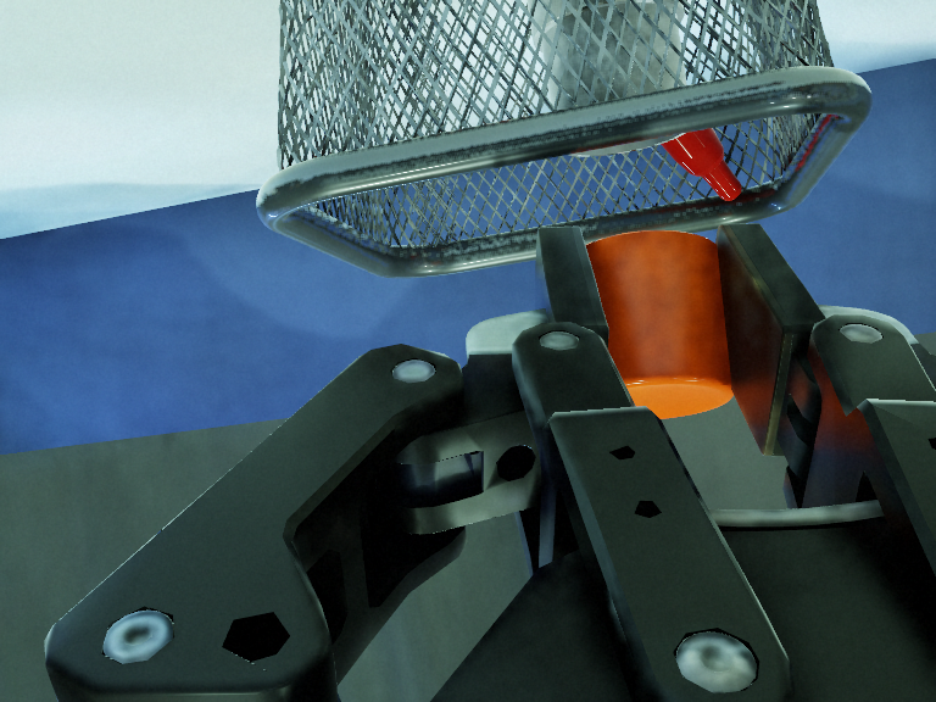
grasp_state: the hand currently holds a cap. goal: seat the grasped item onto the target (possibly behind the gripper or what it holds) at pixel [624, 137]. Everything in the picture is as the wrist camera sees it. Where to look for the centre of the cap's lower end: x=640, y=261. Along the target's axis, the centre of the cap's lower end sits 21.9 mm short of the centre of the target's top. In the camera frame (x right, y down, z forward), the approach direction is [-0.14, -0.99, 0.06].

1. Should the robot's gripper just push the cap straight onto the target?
No. Swing the cap's back end 3° right and 15° away from the camera, pivoting on its leading end. Then push it straight on.

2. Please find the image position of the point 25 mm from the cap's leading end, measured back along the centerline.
x=653, y=402

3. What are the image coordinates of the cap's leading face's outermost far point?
x=643, y=288

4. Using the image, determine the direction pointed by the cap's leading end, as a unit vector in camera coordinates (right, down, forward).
[-0.03, -0.95, 0.30]

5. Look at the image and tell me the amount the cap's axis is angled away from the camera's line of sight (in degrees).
68°

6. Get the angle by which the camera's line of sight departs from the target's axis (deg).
76°

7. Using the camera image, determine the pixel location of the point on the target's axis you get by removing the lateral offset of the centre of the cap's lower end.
x=643, y=261

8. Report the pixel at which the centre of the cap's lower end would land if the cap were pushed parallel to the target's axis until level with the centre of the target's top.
x=621, y=138

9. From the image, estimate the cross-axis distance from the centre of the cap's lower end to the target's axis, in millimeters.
1 mm
